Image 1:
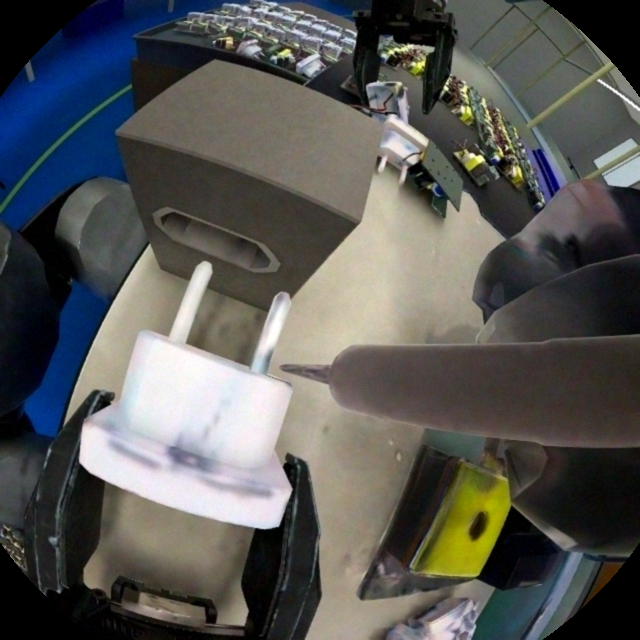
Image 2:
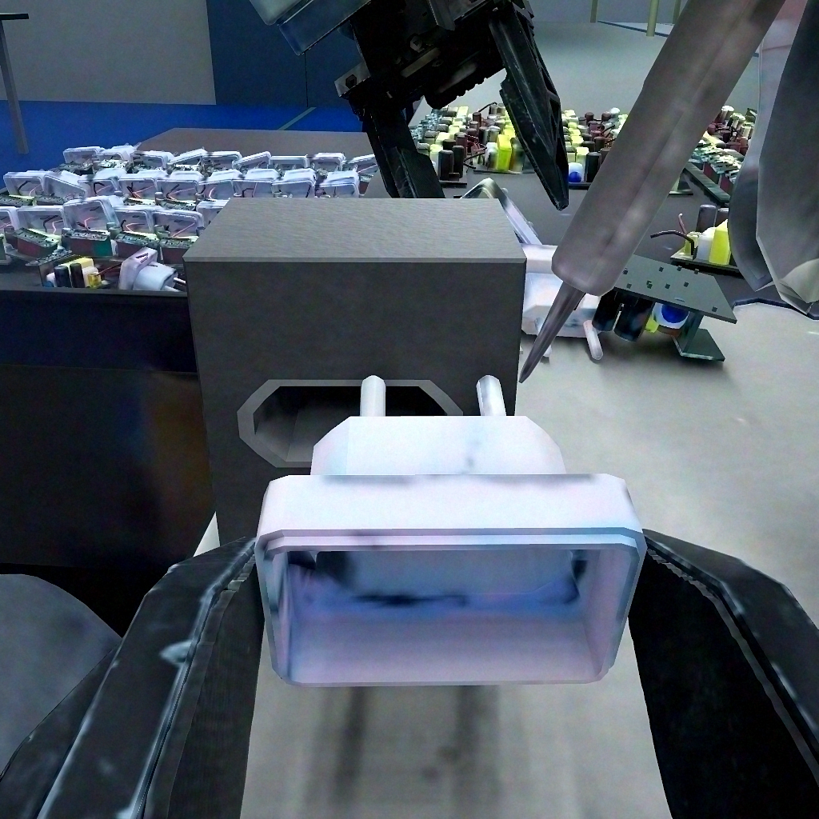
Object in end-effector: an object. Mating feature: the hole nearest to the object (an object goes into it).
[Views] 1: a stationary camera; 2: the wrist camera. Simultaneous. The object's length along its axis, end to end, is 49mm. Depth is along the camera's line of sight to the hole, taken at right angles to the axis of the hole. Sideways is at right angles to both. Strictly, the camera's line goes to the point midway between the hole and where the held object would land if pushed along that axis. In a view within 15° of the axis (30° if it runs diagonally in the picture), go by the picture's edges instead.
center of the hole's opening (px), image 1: [213, 241]
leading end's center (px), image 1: [246, 277]
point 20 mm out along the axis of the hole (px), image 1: [183, 301]
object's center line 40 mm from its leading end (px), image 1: [190, 447]
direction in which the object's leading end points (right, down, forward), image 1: [0.31, -0.93, 0.18]
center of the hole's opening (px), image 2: [350, 424]
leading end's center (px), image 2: [430, 380]
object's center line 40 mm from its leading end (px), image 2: [444, 564]
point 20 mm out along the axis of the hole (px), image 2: [344, 482]
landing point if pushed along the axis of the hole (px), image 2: [427, 347]
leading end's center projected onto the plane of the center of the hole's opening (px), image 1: [267, 230]
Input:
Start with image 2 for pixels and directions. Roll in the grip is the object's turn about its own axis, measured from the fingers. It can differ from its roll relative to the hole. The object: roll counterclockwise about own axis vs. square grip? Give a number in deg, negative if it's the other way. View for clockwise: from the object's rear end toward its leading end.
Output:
2
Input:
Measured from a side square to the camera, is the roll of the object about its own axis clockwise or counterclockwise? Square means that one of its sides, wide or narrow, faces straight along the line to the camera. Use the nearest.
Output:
clockwise
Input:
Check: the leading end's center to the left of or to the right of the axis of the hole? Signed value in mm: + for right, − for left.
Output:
13.9
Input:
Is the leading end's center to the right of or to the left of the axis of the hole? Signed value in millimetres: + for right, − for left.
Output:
13.9
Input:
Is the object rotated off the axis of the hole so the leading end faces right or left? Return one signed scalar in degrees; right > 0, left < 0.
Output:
-1
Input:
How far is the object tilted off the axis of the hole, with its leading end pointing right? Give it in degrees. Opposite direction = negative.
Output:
-1
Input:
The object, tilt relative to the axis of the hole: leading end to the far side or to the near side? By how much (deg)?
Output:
near side, 10°
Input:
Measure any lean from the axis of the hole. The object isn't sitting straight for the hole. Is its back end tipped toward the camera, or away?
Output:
Away
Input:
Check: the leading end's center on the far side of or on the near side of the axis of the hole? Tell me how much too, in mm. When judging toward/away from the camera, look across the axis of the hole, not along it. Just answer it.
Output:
near side, 16.4 mm
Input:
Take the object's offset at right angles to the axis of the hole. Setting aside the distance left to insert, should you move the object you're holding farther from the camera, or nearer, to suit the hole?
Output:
Farther
